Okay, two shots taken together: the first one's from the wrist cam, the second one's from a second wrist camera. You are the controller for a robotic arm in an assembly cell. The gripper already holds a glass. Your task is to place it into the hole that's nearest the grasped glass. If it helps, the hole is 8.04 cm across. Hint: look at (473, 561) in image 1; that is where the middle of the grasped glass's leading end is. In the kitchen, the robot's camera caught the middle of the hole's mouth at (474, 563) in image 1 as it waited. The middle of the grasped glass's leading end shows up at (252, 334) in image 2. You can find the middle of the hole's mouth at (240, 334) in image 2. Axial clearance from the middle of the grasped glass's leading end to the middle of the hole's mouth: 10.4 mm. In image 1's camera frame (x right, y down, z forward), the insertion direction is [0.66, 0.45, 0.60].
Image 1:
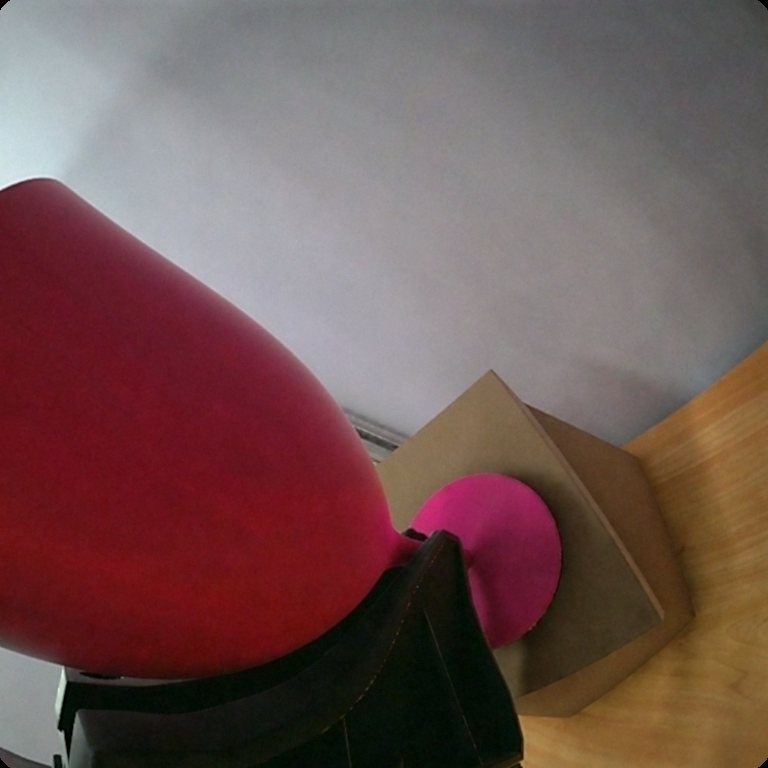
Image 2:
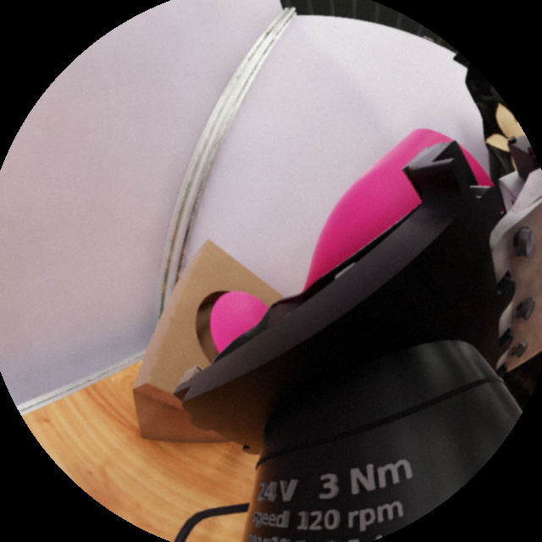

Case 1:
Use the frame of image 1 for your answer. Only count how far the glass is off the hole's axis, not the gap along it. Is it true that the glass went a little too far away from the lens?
No
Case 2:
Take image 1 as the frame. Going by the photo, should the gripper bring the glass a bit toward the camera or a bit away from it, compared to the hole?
A bit away from the camera, 5 mm.
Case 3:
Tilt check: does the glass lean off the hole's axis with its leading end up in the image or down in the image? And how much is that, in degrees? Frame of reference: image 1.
1° up
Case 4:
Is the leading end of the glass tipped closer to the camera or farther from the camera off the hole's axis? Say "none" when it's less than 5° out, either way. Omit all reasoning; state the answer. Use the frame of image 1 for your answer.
none
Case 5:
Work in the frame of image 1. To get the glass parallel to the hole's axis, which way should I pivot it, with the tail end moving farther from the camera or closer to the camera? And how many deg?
1° closer
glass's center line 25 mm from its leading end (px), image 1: (438, 556)
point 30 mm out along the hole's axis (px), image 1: (436, 556)
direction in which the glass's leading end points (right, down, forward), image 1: [0.68, 0.43, 0.59]
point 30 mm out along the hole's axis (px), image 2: (266, 319)
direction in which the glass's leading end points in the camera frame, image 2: [-0.69, 0.55, 0.46]
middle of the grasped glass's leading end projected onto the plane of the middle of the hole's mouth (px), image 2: (243, 339)
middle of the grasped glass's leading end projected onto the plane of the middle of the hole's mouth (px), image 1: (484, 563)
